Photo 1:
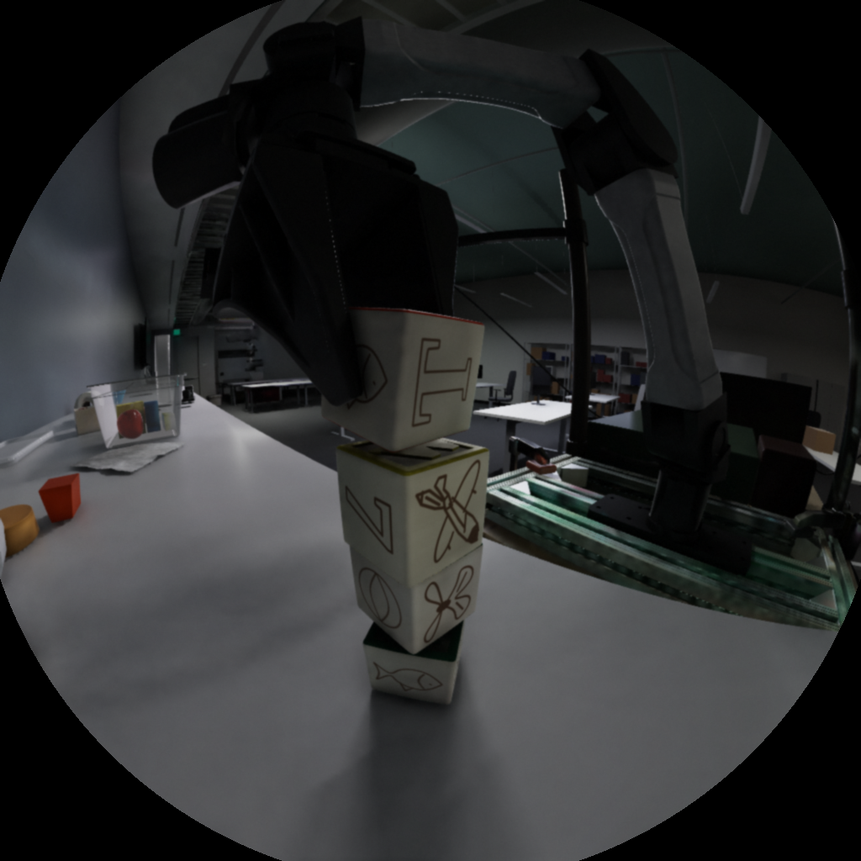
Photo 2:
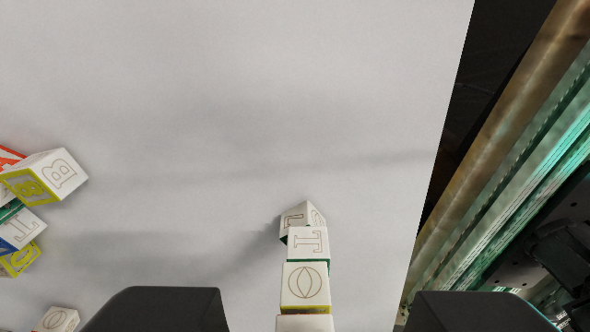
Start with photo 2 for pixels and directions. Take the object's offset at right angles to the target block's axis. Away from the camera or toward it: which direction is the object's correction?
Away from the camera.

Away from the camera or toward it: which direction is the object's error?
Toward the camera.

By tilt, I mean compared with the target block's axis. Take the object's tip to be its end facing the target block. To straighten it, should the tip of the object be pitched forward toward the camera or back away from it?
The tip should be pitched back away from the camera.

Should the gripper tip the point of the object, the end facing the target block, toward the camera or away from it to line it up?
Away from it

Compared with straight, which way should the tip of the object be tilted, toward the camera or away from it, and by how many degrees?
Away from the camera, 9°
